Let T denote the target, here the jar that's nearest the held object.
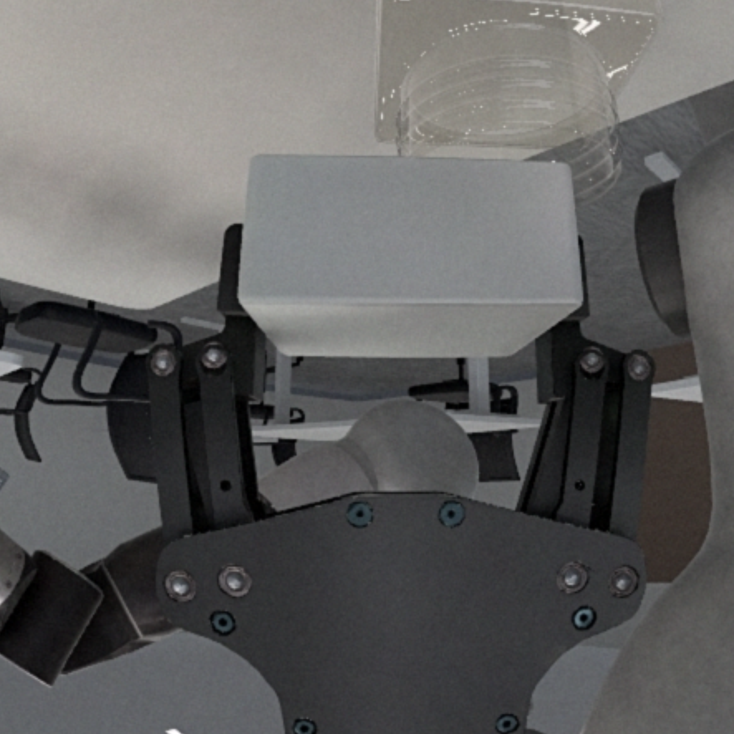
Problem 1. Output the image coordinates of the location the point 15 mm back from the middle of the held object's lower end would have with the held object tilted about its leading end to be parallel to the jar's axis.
(404, 284)
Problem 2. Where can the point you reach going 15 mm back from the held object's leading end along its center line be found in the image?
(403, 284)
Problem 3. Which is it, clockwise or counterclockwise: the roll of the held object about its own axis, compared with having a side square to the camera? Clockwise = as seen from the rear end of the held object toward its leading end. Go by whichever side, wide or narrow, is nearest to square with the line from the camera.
Clockwise
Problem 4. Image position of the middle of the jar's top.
(512, 181)
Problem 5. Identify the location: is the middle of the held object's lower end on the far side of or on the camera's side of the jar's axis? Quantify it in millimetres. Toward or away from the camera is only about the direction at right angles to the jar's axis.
7 mm to the far side
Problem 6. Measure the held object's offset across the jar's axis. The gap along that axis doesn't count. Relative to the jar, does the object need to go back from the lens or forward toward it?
Forward toward the lens, 7 mm.
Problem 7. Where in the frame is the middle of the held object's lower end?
(403, 216)
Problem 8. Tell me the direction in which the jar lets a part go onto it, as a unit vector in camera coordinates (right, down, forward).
[-0.01, -0.94, 0.35]
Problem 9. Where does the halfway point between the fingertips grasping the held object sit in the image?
(404, 259)
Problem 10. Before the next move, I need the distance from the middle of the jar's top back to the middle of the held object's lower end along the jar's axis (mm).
4
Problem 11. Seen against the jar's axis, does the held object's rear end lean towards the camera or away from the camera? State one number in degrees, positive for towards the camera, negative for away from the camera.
-2
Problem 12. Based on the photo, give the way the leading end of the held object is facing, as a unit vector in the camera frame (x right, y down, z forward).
[-0.01, -0.95, 0.32]
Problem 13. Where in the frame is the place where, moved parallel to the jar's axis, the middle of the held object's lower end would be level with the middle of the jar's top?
(403, 199)
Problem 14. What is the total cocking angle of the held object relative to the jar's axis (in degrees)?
2
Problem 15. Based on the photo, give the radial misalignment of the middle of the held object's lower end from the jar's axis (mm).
24
